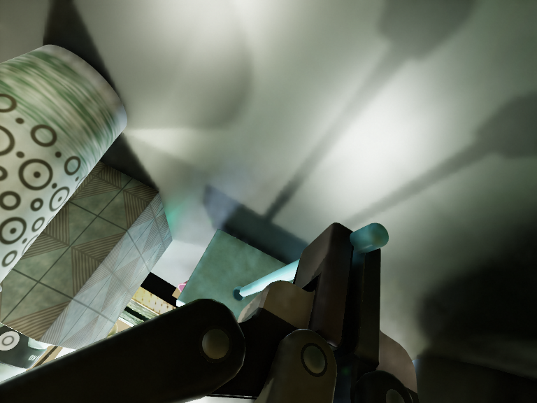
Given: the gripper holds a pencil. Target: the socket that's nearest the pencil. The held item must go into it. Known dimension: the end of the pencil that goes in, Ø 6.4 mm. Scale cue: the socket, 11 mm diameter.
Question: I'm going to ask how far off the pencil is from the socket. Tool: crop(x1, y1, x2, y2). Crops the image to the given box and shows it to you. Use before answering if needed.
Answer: crop(180, 250, 280, 350)
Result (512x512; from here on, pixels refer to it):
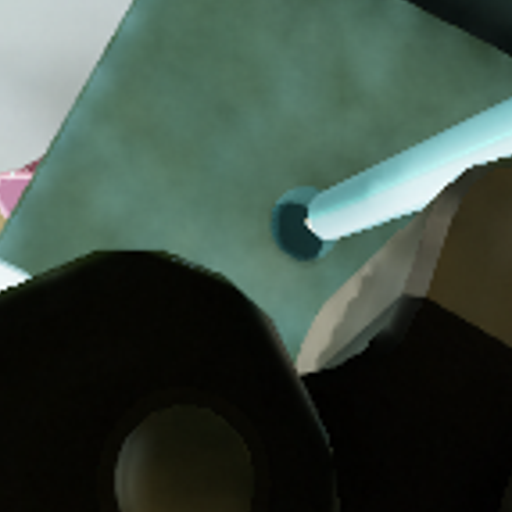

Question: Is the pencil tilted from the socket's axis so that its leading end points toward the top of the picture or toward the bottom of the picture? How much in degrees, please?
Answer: 4° up

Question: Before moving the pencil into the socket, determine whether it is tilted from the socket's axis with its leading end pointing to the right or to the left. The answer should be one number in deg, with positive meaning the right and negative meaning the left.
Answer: -1

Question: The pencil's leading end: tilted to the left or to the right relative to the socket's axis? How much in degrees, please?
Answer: 1° left

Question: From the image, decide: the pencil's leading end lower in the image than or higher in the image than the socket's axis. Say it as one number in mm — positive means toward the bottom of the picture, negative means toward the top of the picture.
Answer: 0.2
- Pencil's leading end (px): x=310, y=223
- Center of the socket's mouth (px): x=305, y=223
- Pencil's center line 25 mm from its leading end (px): x=348, y=207
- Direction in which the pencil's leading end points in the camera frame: [-0.30, 0.37, 0.88]

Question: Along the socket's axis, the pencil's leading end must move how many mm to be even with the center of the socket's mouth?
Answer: Hard to tell when looking along the axis: about 0 to 8 mm. A side view would settle it.
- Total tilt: 4°
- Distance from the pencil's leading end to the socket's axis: 0.5 mm
